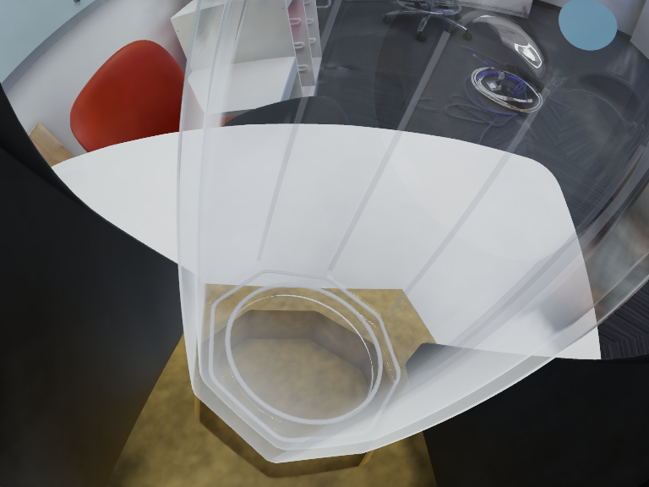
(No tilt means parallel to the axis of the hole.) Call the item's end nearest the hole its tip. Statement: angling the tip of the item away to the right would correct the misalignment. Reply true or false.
true
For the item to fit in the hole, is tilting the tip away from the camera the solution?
No
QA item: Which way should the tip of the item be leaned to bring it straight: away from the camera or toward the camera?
The tip should be leaned 6.9° toward the camera.
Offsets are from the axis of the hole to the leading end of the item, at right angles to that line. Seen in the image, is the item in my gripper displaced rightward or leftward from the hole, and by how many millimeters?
Leftward, 1 mm
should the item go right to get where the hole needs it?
yes
